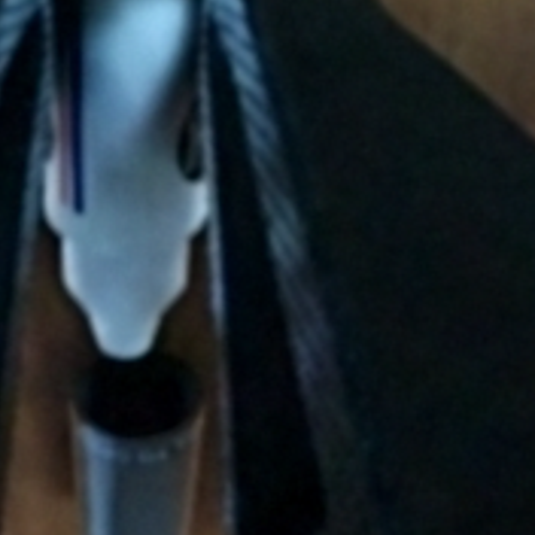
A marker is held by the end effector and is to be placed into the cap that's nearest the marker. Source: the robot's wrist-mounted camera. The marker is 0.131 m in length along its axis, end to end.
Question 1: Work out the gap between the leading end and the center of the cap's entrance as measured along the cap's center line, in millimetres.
4.0 mm
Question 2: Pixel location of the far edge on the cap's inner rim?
(138, 352)
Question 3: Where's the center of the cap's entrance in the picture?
(137, 392)
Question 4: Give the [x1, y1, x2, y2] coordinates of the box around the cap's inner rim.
[79, 352, 196, 435]
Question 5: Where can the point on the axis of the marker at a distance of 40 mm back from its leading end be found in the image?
(126, 108)
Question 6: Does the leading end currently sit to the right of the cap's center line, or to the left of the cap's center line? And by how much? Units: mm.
left, 1.5 mm
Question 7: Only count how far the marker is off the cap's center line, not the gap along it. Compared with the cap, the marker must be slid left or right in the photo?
Right
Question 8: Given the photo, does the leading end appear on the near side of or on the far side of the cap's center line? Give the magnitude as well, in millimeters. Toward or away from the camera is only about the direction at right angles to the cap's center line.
near side, 0.5 mm
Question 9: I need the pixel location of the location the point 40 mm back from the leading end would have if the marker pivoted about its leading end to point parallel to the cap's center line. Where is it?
(127, 111)
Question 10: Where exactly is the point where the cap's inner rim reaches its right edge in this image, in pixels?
(196, 392)
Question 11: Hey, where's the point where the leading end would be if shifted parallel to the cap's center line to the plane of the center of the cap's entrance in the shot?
(124, 395)
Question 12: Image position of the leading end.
(124, 375)
